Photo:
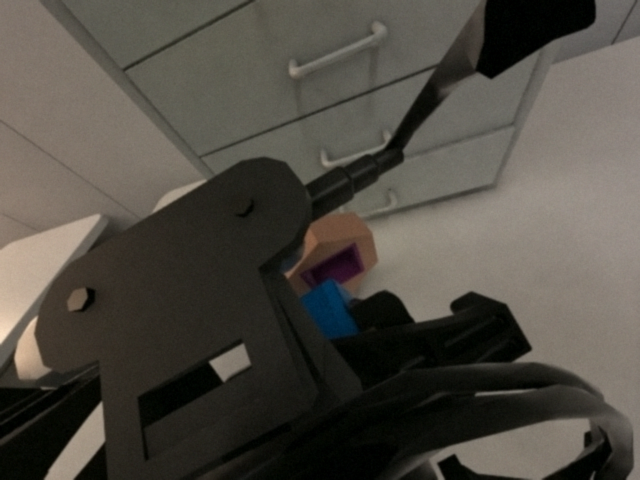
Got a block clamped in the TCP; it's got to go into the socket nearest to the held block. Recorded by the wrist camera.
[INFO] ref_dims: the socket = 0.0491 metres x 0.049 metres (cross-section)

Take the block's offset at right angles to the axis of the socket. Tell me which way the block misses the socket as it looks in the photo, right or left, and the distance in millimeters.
Left, 25.4 millimeters

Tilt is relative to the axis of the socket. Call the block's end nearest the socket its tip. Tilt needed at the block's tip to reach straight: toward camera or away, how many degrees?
Away, 5°

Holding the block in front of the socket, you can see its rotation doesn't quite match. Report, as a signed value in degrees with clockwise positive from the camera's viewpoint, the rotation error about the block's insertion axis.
-8 degrees
